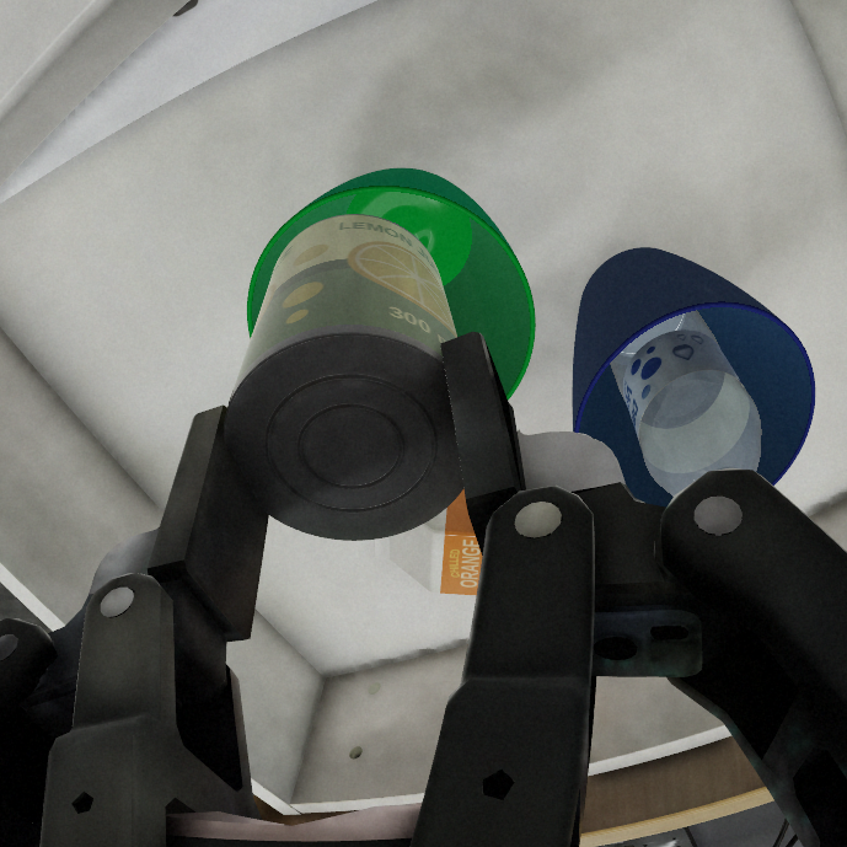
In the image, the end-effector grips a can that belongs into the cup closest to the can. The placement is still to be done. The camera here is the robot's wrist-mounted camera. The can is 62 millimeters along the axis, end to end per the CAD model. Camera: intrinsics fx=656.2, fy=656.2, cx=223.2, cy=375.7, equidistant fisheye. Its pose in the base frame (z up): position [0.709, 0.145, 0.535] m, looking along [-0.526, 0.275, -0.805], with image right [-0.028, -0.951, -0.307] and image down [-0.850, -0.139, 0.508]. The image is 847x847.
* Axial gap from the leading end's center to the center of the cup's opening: 7 mm
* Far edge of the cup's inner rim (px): (356, 440)
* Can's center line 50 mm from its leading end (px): (352, 409)
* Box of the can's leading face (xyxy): [271, 213, 440, 368]
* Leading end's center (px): (356, 295)
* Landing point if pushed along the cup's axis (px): (359, 283)
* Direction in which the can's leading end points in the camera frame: [0.19, -0.52, 0.84]

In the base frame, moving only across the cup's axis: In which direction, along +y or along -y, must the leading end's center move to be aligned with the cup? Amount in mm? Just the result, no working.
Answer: -y, 8 mm
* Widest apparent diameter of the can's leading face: 170 px
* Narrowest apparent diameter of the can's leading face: 155 px

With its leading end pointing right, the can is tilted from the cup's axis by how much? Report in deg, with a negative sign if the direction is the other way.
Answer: -7

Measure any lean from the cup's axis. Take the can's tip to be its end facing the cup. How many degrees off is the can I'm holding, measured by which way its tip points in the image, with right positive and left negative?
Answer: -7°

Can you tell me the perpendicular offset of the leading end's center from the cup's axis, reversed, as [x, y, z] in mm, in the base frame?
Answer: [-12.4, -8.5, 0.0]

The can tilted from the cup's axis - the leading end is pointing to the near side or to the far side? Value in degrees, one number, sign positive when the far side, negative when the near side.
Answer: 1

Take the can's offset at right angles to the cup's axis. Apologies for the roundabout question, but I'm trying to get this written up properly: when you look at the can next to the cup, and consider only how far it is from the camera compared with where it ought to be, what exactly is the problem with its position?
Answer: It's too close to the camera

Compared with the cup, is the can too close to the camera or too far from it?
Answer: Too close

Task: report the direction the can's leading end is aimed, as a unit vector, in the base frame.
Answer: [-0.01, 0.13, -0.99]
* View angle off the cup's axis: 27°

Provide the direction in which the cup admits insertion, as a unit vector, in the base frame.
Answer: [0.00, 0.00, -1.00]
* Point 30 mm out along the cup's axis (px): (375, 391)

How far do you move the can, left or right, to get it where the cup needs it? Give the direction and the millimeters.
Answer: 10 mm right

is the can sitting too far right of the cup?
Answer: no
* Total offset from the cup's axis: 15 mm
